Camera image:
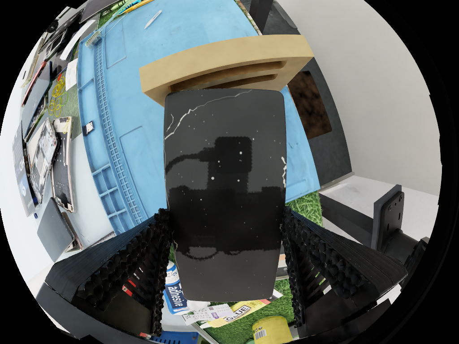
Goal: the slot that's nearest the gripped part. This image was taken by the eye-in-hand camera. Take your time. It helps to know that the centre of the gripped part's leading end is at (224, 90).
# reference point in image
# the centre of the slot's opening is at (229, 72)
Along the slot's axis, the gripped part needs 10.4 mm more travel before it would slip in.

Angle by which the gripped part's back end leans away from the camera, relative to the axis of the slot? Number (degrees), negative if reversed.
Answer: -3
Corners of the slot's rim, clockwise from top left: (166, 86), (288, 60), (282, 68), (172, 93)
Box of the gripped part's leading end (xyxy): [168, 87, 279, 95]
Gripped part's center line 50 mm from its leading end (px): (225, 170)
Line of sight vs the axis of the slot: 63 deg
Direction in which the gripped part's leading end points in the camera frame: [-0.01, -1.00, -0.10]
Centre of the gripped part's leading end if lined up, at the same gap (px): (233, 86)
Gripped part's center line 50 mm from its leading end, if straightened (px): (246, 167)
